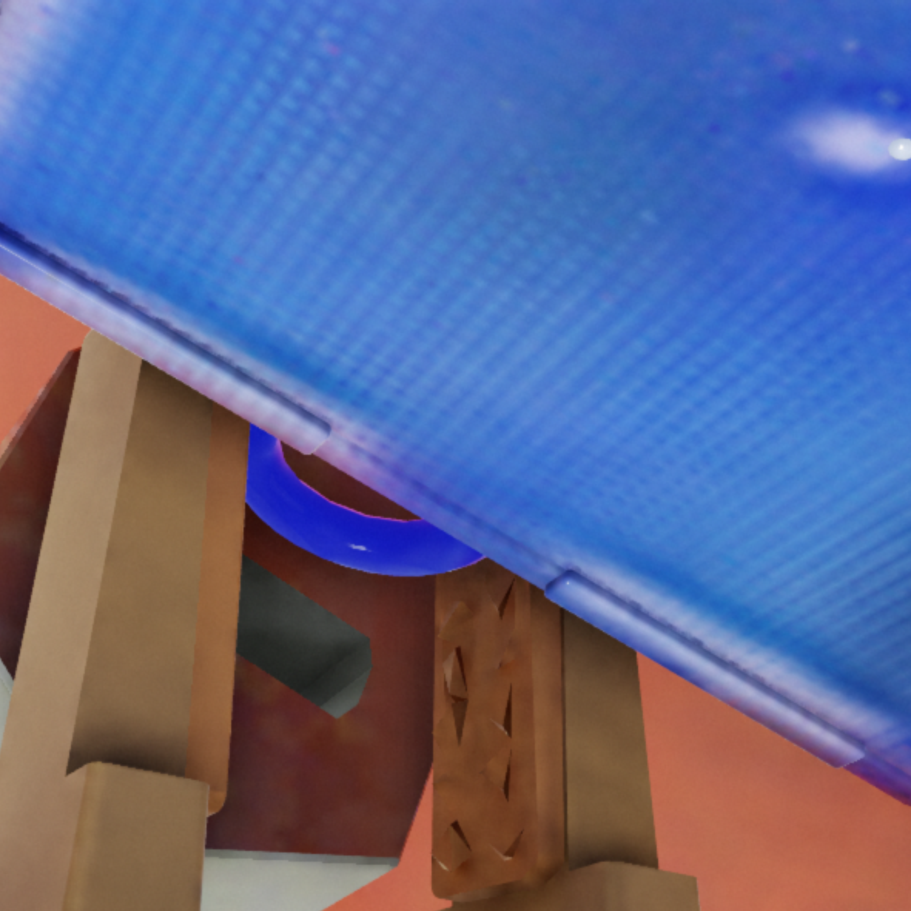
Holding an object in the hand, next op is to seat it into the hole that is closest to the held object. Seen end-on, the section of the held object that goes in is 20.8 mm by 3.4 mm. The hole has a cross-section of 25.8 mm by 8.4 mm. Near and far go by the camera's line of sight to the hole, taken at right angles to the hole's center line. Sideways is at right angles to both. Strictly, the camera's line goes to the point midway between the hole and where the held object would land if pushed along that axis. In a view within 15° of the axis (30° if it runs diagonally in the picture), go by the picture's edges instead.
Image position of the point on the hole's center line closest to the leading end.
(312, 521)

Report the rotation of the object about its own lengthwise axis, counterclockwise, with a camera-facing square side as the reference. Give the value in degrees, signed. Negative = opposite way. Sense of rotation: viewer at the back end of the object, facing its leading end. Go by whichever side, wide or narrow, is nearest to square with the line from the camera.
+23

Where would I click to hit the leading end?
(297, 532)

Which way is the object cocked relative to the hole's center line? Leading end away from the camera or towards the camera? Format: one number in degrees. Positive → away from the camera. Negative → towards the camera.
+3

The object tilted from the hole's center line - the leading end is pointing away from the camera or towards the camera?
Away

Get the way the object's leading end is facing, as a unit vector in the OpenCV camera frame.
[-0.44, 0.42, 0.79]

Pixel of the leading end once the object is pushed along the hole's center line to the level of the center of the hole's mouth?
(216, 607)

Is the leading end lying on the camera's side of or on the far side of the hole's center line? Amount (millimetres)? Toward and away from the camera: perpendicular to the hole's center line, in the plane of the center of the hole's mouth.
2 mm to the camera's side

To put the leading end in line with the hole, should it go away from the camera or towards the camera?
Away

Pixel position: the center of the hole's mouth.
(231, 597)

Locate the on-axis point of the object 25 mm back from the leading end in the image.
(487, 364)

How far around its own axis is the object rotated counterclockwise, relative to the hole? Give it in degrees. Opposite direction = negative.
+5

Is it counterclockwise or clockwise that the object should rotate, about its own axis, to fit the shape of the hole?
Clockwise

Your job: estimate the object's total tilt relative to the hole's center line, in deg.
3
